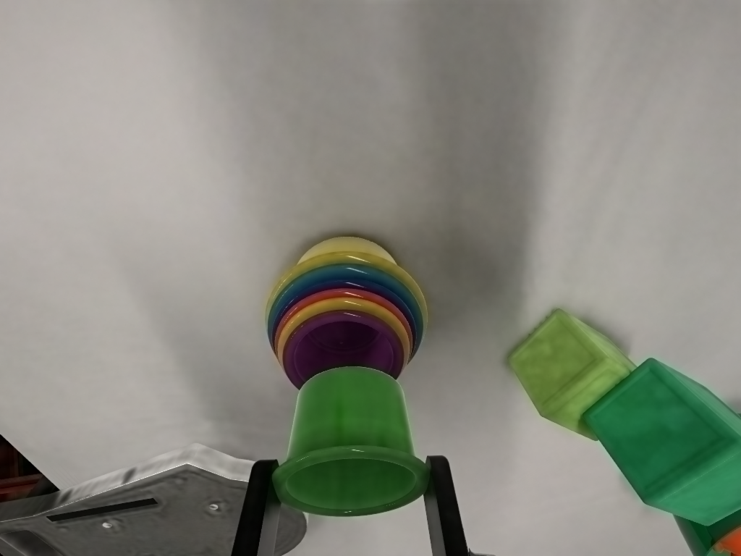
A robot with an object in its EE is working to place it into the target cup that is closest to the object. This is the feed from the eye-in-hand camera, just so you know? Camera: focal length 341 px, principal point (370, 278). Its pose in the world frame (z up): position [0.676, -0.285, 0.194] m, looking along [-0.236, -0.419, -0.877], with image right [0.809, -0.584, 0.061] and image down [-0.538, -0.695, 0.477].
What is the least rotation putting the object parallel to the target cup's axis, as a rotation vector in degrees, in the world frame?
[-8, 6, 0]

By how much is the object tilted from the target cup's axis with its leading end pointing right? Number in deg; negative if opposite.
0

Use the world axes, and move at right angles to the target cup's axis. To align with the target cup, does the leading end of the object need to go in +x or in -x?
-x

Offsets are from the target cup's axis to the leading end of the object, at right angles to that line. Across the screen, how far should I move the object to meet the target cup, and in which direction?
3 mm to the left

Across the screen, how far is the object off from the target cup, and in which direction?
3 mm to the right

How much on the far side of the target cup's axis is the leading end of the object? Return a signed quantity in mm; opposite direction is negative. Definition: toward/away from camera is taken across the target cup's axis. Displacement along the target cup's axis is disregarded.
-2

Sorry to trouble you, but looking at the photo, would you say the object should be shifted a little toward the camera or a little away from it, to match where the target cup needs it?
away

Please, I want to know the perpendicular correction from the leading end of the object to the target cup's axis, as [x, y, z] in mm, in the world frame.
[-3.6, 0.6, 0.0]

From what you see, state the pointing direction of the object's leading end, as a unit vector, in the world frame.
[0.11, 0.13, -0.99]

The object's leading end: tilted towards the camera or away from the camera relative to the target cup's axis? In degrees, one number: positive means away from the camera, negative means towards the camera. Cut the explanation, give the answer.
-10

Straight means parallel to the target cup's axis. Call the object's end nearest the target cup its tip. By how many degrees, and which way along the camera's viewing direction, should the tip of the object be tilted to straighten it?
10° away from the camera
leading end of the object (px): (351, 394)
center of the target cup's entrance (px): (344, 363)
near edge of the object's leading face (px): (351, 363)
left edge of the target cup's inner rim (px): (292, 364)
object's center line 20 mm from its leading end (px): (351, 441)
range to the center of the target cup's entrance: 17.1 cm
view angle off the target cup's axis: 42°
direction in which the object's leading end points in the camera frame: [-0.05, -0.62, 0.78]
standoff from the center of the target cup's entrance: 21 mm
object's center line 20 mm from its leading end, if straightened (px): (352, 436)
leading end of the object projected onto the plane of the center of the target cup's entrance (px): (350, 360)
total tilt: 10°
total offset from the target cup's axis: 4 mm
